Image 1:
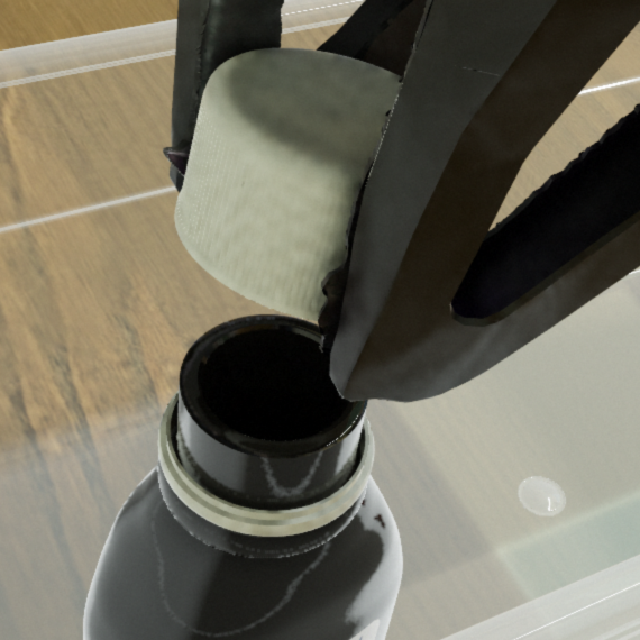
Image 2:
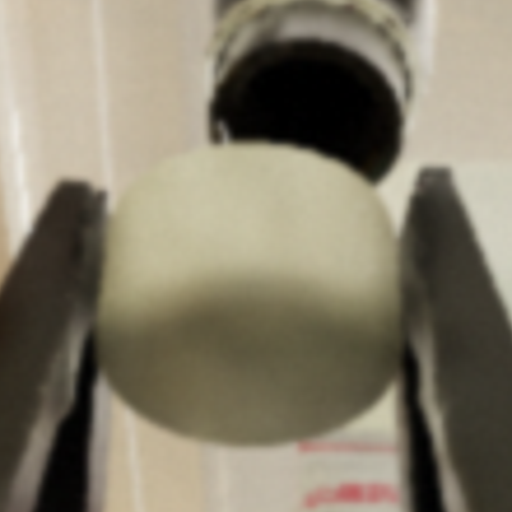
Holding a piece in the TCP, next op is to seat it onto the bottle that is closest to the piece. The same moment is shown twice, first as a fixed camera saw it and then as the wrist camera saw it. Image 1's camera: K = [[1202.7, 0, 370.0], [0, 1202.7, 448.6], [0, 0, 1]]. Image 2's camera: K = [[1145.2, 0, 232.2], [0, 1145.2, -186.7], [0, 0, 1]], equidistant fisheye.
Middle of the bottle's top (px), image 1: (275,380)
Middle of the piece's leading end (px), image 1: (309,243)
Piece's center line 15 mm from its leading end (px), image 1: (345,119)
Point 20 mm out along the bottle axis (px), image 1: (290,266)
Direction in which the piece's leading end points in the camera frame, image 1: [-0.27, 0.73, 0.63]
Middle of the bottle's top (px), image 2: (304,129)
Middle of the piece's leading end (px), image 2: (251,248)
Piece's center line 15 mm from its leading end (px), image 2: (248,361)
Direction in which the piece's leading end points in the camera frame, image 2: [0.03, -0.41, 0.91]
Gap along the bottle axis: 26.7 mm
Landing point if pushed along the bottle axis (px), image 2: (277,128)
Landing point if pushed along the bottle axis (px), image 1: (286,399)

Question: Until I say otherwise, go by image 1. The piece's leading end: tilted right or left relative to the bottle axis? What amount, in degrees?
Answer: Left, 7 degrees

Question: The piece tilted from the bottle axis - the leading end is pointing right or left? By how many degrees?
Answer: Left, 7 degrees

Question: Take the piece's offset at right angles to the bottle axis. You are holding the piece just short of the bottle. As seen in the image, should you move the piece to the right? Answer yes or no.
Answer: No

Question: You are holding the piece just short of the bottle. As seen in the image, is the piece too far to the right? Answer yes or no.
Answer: Yes

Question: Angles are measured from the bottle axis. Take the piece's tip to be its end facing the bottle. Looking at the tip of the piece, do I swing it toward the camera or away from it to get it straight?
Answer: Away

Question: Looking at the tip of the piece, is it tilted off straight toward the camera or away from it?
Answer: Toward

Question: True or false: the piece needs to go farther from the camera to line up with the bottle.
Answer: True

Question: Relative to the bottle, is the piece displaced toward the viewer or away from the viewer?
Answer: Toward the viewer
